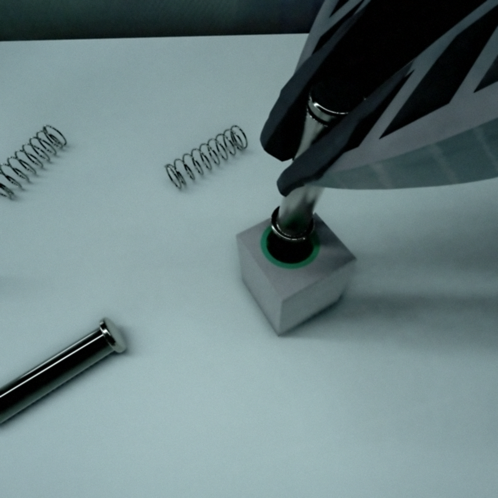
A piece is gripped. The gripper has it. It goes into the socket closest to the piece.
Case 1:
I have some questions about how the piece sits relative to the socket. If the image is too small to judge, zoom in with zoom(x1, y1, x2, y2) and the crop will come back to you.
zoom(200, 60, 450, 310)
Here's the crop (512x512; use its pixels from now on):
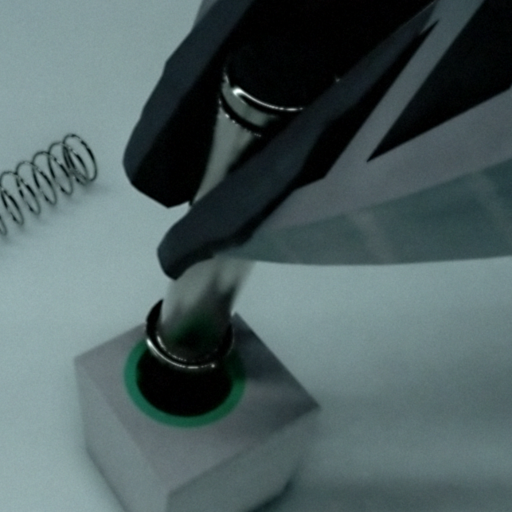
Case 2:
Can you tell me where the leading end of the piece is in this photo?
(187, 337)
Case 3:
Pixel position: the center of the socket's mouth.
(184, 374)
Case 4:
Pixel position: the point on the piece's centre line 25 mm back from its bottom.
(215, 258)
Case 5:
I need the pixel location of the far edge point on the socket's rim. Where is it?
(188, 335)
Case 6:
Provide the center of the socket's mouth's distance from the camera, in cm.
12.1 cm
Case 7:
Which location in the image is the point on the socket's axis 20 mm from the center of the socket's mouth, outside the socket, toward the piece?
(192, 304)
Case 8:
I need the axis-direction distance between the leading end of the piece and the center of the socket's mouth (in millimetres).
2.5
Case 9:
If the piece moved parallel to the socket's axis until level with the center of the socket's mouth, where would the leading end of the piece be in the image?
(186, 345)
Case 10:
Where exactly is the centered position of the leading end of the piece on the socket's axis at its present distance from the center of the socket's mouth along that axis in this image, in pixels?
(185, 366)
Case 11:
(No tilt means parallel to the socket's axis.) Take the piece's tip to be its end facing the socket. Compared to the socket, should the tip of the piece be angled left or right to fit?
Right.
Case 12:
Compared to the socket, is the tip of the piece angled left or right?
Left.
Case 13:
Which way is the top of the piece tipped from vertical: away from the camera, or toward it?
toward
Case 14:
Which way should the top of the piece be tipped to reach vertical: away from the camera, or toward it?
away
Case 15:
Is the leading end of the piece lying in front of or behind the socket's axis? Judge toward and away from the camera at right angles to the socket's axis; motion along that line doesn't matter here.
Behind
